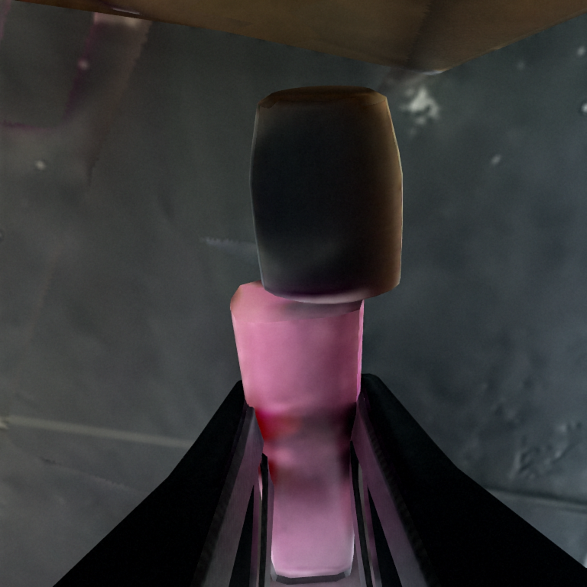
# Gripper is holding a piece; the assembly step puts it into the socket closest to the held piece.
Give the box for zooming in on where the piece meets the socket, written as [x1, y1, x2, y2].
[210, 337, 460, 587]
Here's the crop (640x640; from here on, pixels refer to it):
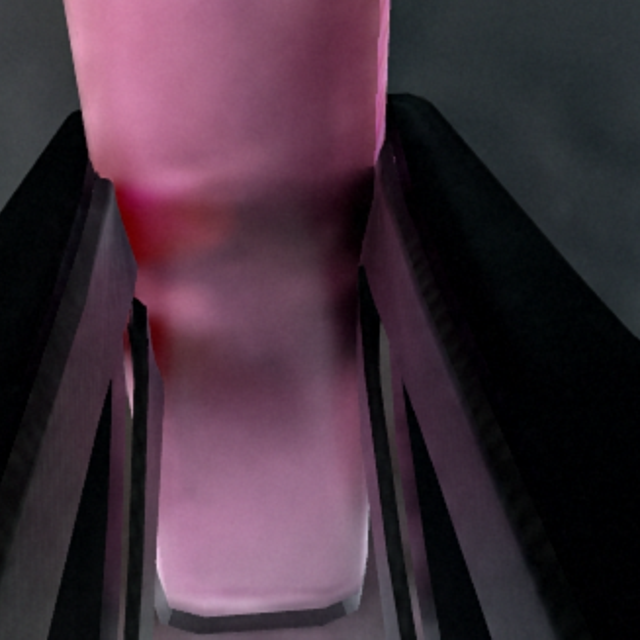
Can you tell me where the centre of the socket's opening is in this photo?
(255, 561)
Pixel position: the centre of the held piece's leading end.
(261, 557)
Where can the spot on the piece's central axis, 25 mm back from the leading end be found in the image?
(253, 425)
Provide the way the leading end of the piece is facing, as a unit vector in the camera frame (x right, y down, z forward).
[0.05, 0.77, 0.63]
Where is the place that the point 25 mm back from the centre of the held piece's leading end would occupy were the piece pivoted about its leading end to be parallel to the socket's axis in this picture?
(259, 450)
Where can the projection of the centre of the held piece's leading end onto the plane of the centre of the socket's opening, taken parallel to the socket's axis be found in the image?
(262, 561)
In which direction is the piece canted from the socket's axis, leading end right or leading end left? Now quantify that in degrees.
1° right
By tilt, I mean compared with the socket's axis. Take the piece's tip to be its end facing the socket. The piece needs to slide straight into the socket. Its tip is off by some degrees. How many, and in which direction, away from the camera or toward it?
5 degrees, toward the camera.
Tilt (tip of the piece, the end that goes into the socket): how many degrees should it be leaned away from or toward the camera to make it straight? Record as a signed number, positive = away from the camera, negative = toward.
5°
